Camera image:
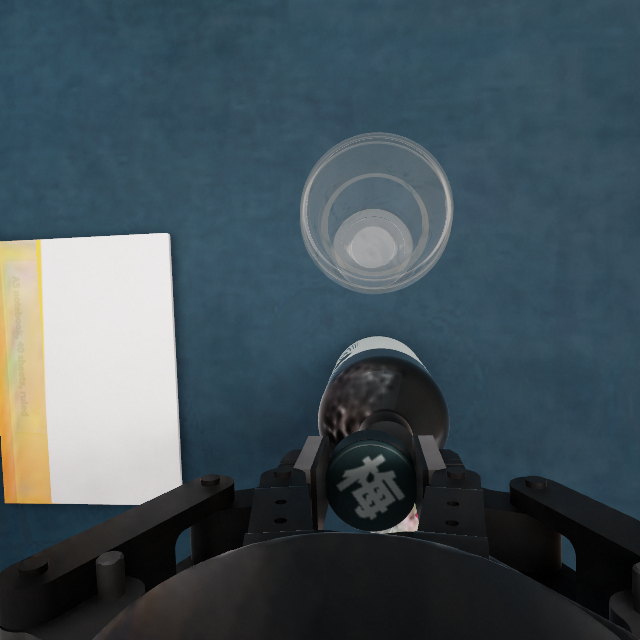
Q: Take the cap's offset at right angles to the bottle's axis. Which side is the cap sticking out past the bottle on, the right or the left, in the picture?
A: left

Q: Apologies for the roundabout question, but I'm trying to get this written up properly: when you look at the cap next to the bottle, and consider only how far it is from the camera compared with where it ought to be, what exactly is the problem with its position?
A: It's too close to the camera
